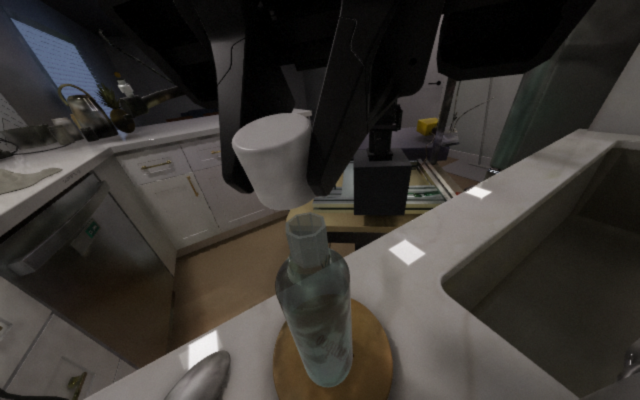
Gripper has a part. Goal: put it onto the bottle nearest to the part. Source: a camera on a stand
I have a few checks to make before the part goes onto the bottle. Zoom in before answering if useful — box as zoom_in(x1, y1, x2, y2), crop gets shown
zoom_in(170, 30, 400, 260)
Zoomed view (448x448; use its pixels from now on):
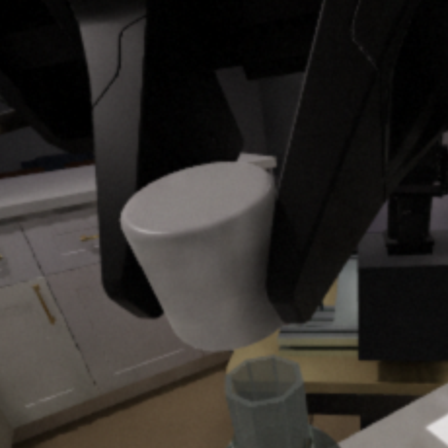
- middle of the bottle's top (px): [263, 378]
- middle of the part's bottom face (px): [234, 304]
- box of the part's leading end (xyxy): [172, 265, 297, 352]
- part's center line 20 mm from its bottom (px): [198, 200]
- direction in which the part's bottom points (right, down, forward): [0.15, 0.69, 0.70]
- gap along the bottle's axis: 20.8 mm
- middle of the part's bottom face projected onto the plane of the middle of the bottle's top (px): [252, 392]
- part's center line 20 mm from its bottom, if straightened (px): [211, 188]
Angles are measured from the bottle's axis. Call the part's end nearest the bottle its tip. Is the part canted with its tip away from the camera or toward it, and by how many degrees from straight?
Tip away from the camera, 13°
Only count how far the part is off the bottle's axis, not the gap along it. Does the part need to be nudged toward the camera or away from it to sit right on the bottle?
Away from it
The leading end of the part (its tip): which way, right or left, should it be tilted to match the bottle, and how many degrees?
Left, 6°
